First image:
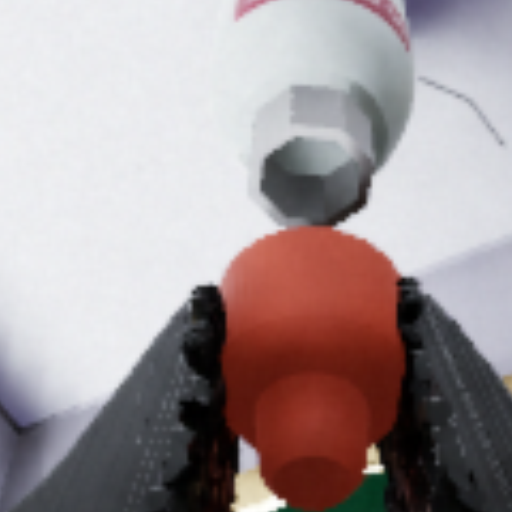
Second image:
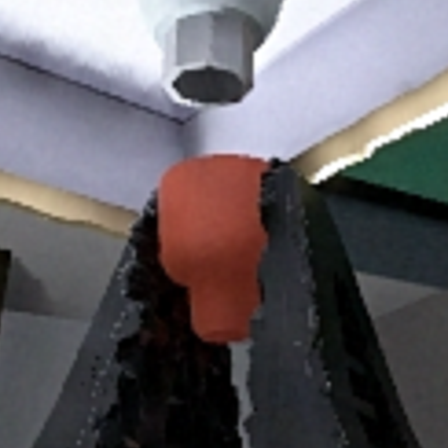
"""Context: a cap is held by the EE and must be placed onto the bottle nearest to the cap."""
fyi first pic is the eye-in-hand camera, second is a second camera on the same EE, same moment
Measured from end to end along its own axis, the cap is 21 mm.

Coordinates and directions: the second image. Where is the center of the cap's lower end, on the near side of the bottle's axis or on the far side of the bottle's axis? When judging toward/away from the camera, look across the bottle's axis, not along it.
far side
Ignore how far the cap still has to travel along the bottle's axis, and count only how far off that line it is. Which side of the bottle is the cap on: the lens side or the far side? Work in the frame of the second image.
the far side
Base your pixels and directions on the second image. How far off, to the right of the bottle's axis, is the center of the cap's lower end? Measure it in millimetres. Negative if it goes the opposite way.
2
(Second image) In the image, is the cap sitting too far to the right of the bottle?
Yes
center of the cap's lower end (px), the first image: (311, 301)
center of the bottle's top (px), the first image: (310, 180)
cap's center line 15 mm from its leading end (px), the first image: (312, 422)
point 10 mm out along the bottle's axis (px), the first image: (310, 237)
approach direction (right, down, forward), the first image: [-0.01, -0.47, 0.88]
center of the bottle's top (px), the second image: (208, 86)
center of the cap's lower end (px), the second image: (223, 181)
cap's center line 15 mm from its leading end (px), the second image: (225, 288)
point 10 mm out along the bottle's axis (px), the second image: (207, 146)
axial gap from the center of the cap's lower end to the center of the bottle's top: 13 mm
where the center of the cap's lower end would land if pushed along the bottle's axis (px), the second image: (223, 101)
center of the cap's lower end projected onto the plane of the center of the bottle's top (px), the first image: (310, 219)
